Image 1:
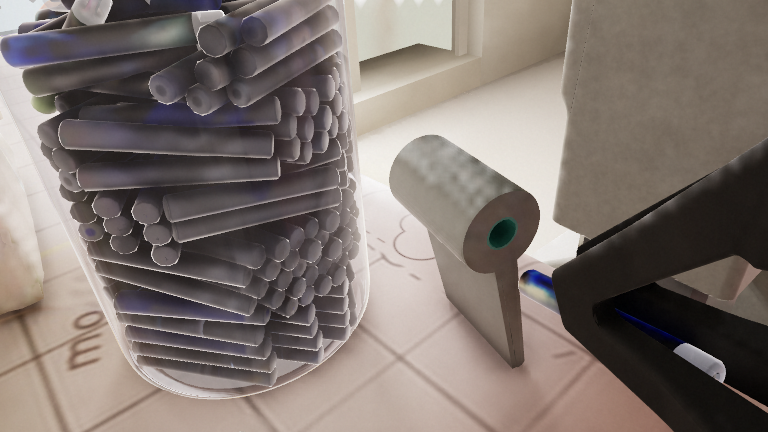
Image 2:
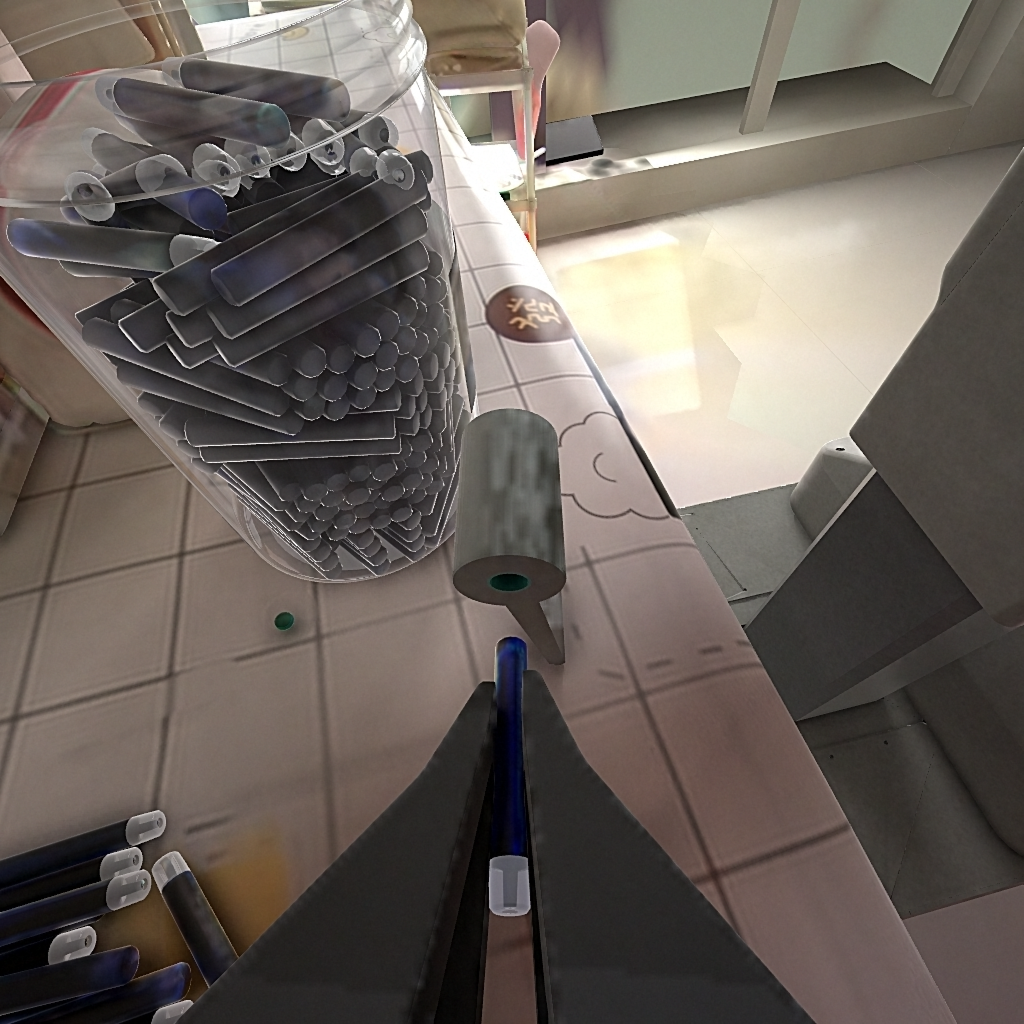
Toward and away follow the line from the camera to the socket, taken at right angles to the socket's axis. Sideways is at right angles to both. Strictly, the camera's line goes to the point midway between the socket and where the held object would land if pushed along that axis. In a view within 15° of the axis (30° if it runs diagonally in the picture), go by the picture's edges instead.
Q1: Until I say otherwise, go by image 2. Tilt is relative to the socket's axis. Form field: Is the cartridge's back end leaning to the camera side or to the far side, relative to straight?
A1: The back end leans 14.4° to the camera side.
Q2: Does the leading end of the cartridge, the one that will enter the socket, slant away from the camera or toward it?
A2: away
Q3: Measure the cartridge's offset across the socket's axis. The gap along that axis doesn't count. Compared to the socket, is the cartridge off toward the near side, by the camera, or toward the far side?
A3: Toward the far side, 9 mm.
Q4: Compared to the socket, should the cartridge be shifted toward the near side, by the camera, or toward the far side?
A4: Toward the near side, 9 mm.
